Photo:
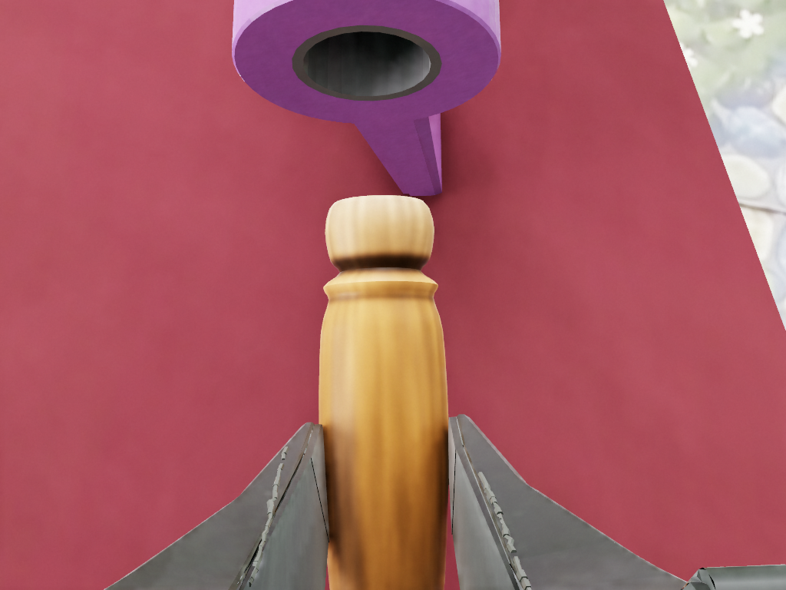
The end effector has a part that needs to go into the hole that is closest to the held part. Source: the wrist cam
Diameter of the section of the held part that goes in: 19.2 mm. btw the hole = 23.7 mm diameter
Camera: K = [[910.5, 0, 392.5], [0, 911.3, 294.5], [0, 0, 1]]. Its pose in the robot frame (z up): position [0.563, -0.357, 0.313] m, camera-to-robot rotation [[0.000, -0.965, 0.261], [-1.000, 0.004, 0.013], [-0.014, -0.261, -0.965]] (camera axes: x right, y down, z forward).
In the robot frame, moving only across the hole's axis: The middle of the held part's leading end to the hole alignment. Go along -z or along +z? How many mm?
8.1 mm -z
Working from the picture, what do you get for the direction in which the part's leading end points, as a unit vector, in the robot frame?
[0.98, 0.02, 0.17]
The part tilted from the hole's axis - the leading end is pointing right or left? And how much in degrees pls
1° left
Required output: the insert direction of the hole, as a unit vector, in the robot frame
[1.00, 0.00, 0.00]
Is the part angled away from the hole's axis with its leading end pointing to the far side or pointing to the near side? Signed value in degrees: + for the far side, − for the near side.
-10
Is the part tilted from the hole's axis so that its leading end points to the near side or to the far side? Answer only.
near side
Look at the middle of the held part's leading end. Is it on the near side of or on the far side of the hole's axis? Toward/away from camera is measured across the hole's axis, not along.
near side
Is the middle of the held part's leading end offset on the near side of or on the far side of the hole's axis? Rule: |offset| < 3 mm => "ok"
near side
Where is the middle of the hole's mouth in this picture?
[366, 66]
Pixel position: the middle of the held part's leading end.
[379, 201]
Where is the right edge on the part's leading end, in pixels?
[429, 201]
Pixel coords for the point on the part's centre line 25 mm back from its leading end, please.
[381, 349]
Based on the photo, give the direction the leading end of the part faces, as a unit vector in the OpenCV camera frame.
[-0.02, -1.00, 0.09]
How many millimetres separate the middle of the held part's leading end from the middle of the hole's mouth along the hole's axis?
30.1 mm
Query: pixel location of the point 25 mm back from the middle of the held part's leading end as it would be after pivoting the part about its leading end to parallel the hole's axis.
[379, 346]
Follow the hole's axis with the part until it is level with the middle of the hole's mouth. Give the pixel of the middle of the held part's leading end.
[378, 43]
